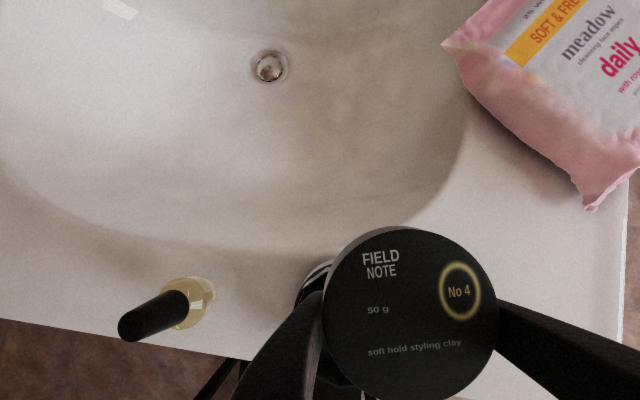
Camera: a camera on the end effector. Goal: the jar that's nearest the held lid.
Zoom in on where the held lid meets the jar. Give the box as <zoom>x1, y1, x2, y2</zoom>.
<zoom>180, 10, 570, 400</zoom>
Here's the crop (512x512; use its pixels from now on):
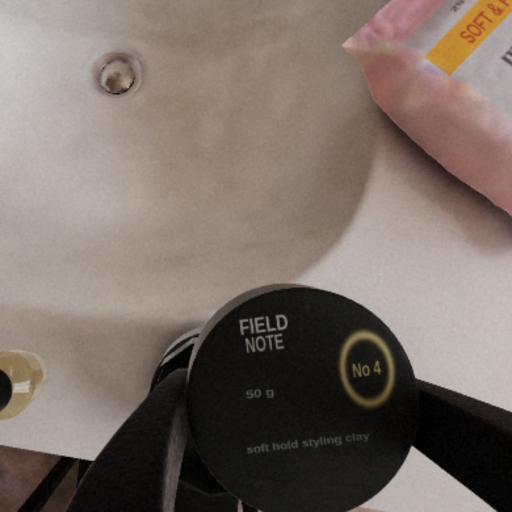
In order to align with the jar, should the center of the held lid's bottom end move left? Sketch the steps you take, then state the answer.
Leading end at [285, 381], jar at [218, 417]
Gap along the axis ≈ 21.3 mm
Pushed straight on, it lands at [274, 366]
Its miss has a component of 69.4 px right
Scale that way ≈ 2.32 px/mm
Offset = 69.4 / 2.32 = 29.9 mm
Answer: yes
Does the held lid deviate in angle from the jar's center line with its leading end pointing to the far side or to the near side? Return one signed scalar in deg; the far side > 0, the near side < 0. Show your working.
If it were straight, the held lid would be seen about 20° from end-on
It's seen about 24° from end-on
Its back end leans 24 - 20 = 4° to the far side, so its leading end points to the near side
Answer: -4
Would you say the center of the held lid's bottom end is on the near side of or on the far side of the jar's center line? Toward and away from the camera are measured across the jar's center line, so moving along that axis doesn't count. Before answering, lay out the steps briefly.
Leading end at [285, 381], jar at [218, 417]
Gap along the axis ≈ 21.3 mm
Pushed straight on, it lands at [274, 366]
Its miss has a component of 30.8 px to the near side
Scale that way ≈ 2.41 px/mm
Offset = 30.8 / 2.41 = 12.8 mm
Answer: near side
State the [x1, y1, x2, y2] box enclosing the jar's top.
[144, 340, 296, 497]
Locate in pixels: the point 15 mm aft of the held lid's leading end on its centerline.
[298, 398]
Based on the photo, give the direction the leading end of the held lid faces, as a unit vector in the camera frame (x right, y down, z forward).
[0.03, 0.01, 1.00]
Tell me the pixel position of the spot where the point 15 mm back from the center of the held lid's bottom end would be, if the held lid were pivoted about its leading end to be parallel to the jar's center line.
[296, 395]
